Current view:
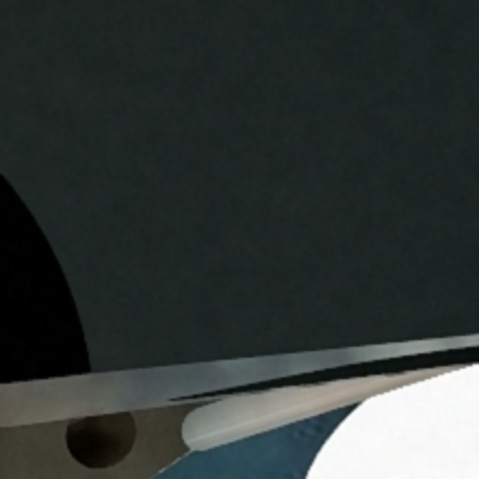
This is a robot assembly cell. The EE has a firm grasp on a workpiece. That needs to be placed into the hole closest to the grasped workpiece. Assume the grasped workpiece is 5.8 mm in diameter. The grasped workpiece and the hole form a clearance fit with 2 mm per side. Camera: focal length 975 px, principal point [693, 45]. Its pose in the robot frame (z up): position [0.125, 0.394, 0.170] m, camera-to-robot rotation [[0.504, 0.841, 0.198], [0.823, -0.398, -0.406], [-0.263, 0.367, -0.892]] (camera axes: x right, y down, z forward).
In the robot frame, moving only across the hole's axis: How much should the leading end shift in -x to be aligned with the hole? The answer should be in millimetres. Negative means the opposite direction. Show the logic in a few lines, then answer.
Move down in the image ≈ -6.5 mm, along [0.97, 0.09, 0.24]
Move away from the camera ≈ -3.7 mm, along [0.24, 0.02, -0.97]
x: -6.5 × 0.97 + -3.7 × 0.24 = -7.2 mm
Final answer: 7.2
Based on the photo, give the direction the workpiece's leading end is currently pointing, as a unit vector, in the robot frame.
[-0.03, -1.00, -0.01]
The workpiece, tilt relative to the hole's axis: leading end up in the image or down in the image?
up
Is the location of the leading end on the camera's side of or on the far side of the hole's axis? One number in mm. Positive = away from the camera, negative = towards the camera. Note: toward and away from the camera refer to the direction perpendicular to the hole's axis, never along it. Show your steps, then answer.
Leading end at [197, 430], hole at [101, 433]
Gap along the axis ≈ 14.1 mm
Pushed straight in, it lands at [145, 459]
Its miss has a component of 26.5 px away from the camera
Scale that way ≈ 7.22 px/mm
Offset = 26.5 / 7.22 = 3.7 mm
Final answer: 3.7
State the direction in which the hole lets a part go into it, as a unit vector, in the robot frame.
[0.10, -1.00, 0.00]
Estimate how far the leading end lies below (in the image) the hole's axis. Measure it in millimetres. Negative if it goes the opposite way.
6.5
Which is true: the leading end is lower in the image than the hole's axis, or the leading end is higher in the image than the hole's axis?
lower
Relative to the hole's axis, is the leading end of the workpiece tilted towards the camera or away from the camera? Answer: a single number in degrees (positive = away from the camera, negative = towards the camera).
-1
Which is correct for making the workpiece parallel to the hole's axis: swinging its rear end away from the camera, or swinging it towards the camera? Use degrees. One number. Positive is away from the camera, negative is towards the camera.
-1
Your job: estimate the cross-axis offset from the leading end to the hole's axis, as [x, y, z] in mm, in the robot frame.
[-7.2, -0.7, 2.0]
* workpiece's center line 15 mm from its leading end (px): [266, 407]
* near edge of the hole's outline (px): [68, 451]
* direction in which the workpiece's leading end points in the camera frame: [-0.84, 0.37, 0.41]
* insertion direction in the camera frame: [-0.77, 0.48, 0.42]
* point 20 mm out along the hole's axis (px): [176, 388]
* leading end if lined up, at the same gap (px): [153, 402]
